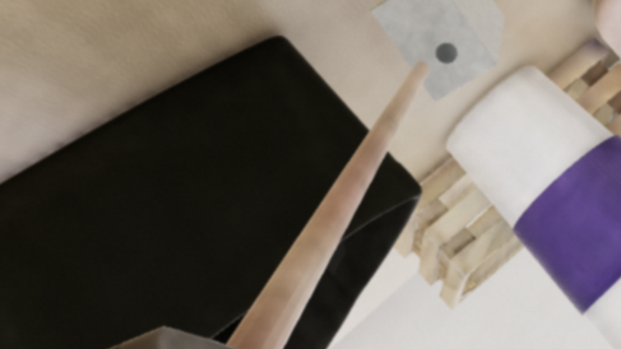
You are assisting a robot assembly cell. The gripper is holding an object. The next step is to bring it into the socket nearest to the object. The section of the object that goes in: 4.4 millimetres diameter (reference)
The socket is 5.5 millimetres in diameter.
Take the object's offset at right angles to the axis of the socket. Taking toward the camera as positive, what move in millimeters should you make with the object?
2.9 mm

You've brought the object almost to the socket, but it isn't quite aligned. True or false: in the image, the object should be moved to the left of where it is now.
False

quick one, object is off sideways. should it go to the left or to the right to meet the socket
to the right

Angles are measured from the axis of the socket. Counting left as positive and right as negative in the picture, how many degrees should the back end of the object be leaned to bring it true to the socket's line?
-3°

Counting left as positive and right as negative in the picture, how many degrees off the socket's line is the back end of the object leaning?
3°

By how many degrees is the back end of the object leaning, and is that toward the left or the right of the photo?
3°, toward the left.

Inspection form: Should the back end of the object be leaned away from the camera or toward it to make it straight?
The back end should be leaned 3° away from the camera.

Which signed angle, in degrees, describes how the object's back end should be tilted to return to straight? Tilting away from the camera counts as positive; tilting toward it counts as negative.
+3°

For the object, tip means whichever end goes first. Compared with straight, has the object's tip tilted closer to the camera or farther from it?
Farther from the camera.
